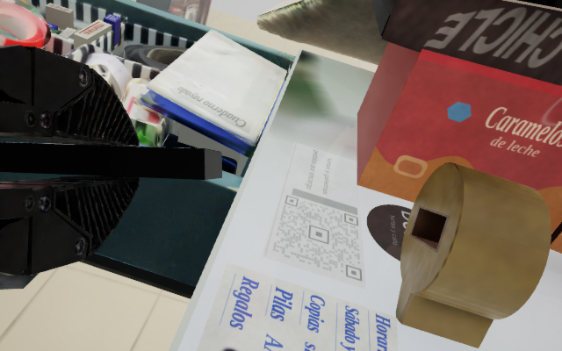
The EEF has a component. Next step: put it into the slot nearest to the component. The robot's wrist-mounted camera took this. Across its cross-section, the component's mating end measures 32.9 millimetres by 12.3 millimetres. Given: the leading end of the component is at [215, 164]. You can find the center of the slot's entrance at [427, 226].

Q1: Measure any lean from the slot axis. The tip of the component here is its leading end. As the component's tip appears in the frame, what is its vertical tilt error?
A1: Tip tilted up
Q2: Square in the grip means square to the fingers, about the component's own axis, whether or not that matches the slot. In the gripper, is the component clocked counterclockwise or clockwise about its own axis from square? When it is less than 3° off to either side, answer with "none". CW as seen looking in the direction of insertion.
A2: none
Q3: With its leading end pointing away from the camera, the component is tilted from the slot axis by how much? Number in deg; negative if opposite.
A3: -4
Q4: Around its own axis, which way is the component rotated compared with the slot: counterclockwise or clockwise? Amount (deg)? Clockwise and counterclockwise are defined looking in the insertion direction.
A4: 0°
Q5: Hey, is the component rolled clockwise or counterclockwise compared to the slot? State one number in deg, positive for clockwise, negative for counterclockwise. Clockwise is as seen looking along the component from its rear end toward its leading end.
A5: 0
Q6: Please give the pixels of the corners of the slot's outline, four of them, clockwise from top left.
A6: [419, 207], [447, 217], [436, 249], [411, 234]
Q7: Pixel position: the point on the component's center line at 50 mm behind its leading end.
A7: [102, 161]
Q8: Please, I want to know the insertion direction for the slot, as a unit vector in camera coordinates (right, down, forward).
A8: [0.95, 0.30, -0.01]
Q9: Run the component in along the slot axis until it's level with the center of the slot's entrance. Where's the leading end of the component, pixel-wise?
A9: [427, 231]
